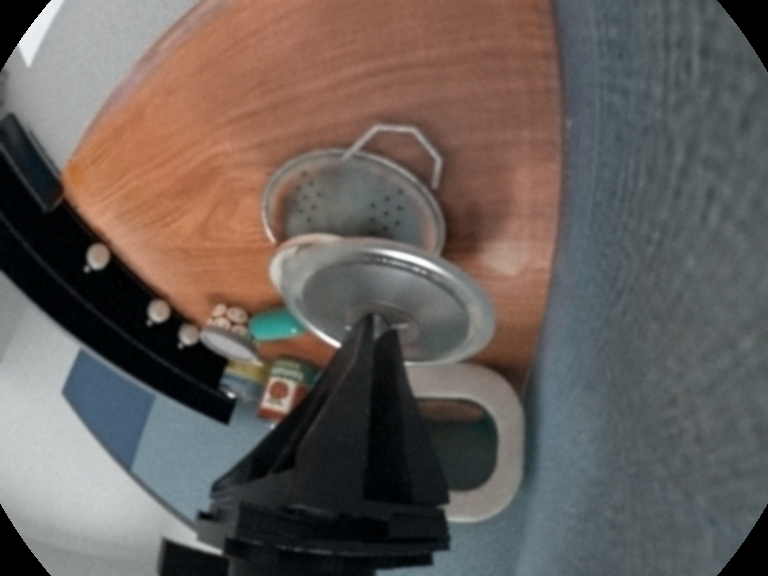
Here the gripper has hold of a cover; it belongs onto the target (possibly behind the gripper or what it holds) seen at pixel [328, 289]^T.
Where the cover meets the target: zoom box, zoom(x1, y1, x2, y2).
zoom(250, 130, 640, 520)
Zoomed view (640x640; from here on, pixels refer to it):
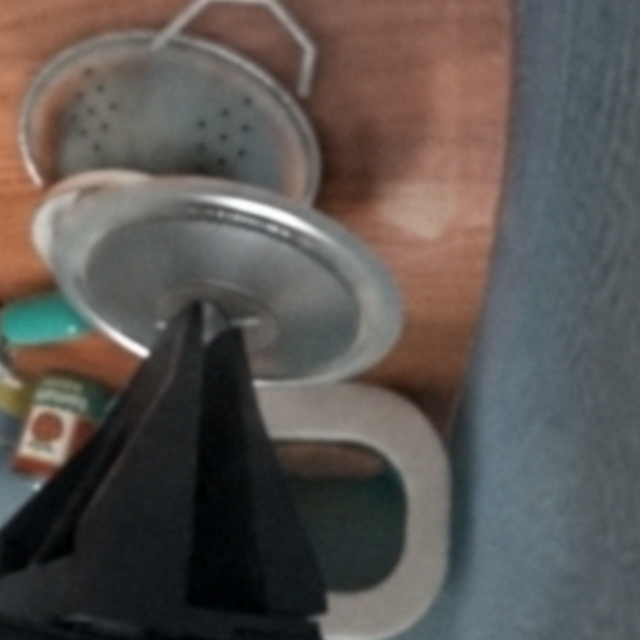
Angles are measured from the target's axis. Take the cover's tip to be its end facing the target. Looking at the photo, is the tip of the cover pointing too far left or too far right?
It's pointing too far right.
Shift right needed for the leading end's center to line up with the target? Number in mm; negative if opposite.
-29
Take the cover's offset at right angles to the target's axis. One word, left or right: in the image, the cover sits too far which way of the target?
right
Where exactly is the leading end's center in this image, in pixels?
(219,308)
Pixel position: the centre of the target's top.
(128,261)
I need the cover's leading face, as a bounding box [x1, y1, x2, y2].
[51, 176, 403, 384]
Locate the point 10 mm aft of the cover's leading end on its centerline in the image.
(211,339)
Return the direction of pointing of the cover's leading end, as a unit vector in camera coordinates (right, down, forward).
[0.21, -0.79, 0.58]
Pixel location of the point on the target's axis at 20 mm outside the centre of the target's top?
(108,319)
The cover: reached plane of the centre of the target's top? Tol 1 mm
no
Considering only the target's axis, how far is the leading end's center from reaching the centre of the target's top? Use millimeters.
7 mm
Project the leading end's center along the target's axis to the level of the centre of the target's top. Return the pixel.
(223,287)
